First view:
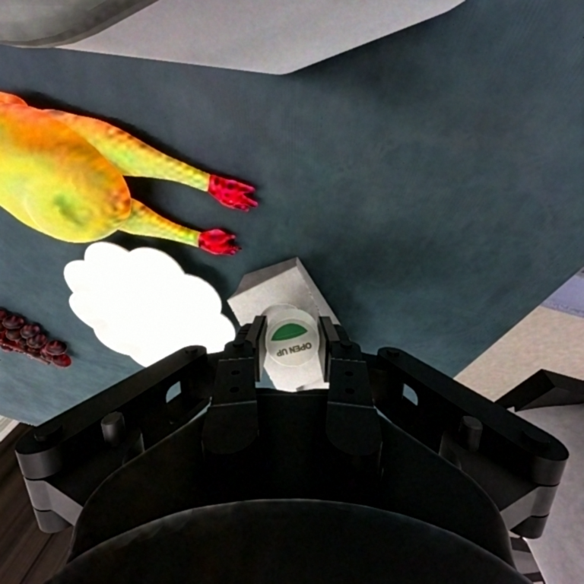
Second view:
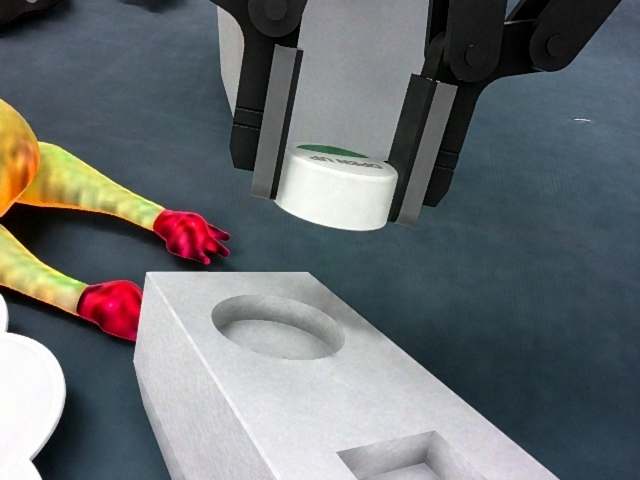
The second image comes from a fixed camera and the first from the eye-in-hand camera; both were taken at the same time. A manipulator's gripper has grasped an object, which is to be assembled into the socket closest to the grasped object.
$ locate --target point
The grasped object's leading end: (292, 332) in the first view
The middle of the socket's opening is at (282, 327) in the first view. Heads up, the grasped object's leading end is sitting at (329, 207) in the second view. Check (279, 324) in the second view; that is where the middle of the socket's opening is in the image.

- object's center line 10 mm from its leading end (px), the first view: (292, 340)
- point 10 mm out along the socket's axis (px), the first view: (281, 331)
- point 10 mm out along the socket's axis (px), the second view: (286, 290)
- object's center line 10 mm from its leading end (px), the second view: (338, 172)
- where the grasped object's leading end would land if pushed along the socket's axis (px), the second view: (303, 316)
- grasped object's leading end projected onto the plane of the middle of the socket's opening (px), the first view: (291, 317)
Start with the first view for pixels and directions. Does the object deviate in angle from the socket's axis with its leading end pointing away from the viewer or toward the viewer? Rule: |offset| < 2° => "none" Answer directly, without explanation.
toward
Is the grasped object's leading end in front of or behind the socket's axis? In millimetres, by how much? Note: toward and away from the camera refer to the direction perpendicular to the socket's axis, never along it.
in front, 8 mm
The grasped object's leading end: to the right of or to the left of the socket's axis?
right
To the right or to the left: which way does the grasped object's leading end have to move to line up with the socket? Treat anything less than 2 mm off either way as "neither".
left
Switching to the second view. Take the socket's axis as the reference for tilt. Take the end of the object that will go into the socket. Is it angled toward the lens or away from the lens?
Away from the lens
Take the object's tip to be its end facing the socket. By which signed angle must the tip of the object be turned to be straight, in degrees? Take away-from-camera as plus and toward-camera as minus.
-4°
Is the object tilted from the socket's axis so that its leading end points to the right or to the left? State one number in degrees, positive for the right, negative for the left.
0
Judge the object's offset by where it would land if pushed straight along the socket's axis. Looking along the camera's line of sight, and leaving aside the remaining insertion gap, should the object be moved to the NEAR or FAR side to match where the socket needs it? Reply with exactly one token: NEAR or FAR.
NEAR
